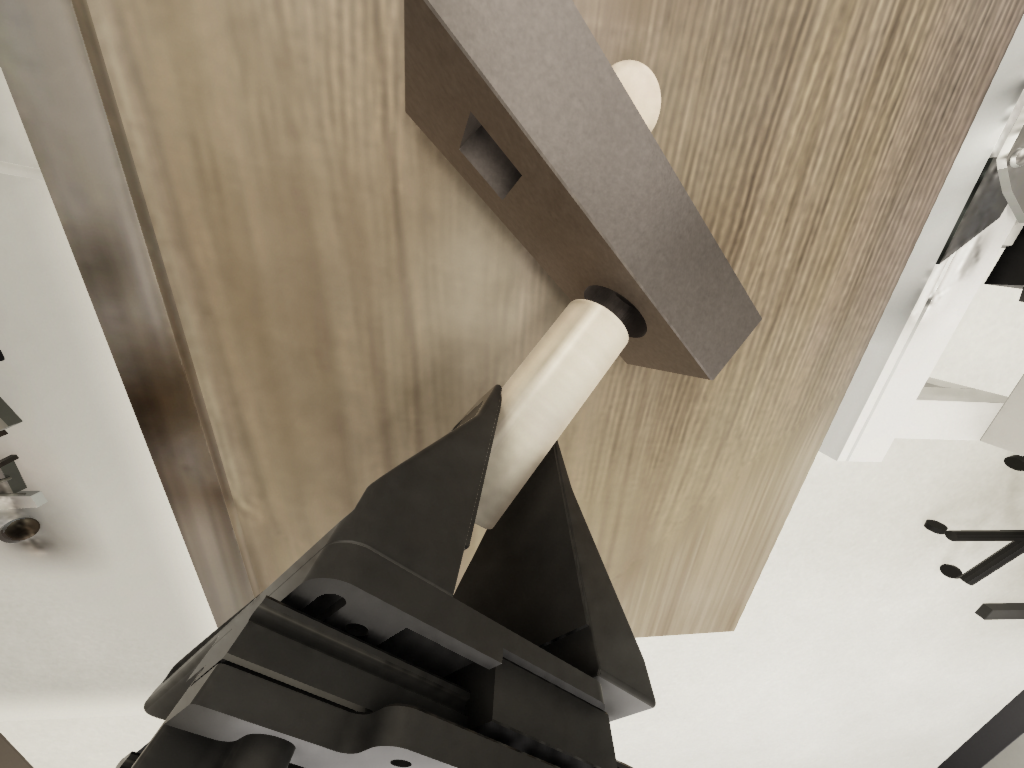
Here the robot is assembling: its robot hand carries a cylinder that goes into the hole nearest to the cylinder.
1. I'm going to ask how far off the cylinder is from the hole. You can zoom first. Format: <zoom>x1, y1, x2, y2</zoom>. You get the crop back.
<zoom>350, 180, 710, 540</zoom>
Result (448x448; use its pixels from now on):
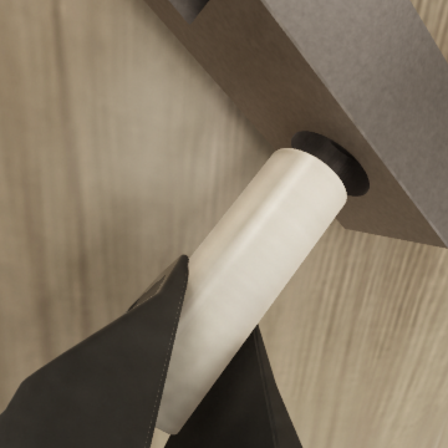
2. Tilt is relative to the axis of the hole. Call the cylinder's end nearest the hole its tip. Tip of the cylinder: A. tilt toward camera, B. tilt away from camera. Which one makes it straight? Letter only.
A
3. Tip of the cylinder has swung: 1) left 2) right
1
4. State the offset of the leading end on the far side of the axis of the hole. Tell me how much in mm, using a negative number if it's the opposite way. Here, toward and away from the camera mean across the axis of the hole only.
-7.1
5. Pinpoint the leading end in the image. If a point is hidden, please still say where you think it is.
(307, 179)
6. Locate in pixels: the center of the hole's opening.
(328, 165)
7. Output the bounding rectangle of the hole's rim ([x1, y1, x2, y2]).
[291, 131, 369, 196]
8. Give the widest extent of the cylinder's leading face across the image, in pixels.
87 px
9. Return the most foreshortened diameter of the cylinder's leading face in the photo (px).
43 px
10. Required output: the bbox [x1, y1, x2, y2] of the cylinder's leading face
[271, 147, 347, 208]
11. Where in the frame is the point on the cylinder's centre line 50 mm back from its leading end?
(217, 297)
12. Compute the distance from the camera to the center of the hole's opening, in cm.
15.0 cm
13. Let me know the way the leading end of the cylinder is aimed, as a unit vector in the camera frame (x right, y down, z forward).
[0.61, -0.77, 0.19]
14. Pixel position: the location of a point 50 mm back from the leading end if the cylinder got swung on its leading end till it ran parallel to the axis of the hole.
(211, 293)
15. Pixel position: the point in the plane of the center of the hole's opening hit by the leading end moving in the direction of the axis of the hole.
(329, 154)
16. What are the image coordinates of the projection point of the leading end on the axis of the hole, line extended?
(307, 189)
